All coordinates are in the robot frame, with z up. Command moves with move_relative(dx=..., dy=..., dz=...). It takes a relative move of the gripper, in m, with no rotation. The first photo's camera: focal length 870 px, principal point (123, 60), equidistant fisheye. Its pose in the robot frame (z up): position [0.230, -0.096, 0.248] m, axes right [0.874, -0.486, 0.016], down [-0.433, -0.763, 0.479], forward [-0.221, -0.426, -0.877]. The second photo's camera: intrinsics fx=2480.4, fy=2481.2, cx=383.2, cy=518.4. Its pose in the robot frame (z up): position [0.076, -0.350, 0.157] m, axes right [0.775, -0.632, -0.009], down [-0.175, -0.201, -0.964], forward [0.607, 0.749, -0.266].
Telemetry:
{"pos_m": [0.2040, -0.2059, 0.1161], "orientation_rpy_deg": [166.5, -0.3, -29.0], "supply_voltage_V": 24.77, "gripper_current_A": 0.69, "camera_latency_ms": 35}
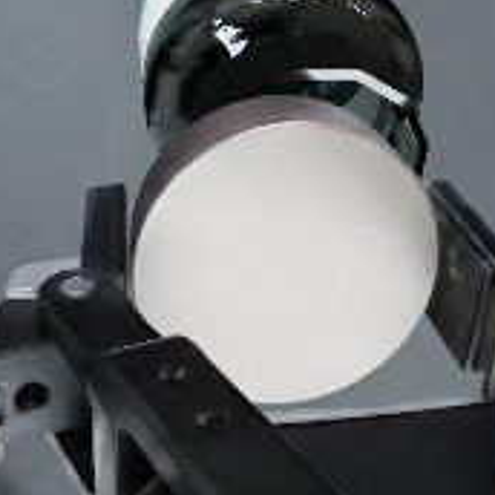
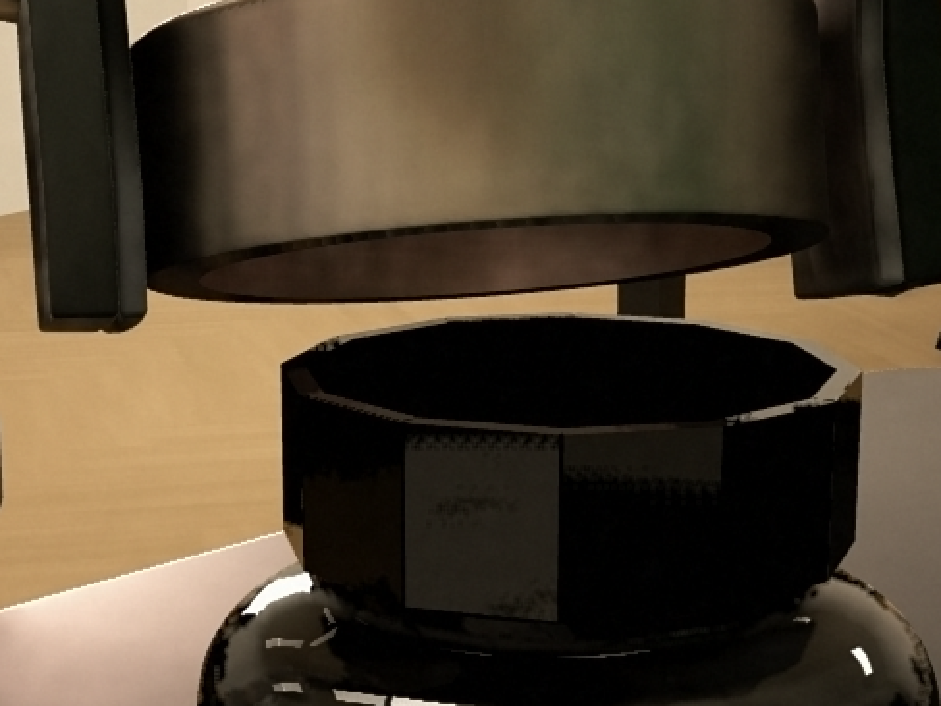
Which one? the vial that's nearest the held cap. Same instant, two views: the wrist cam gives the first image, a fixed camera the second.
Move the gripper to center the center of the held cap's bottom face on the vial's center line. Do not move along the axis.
move_relative(dx=0.0106, dy=0.0013, dz=0.0000)
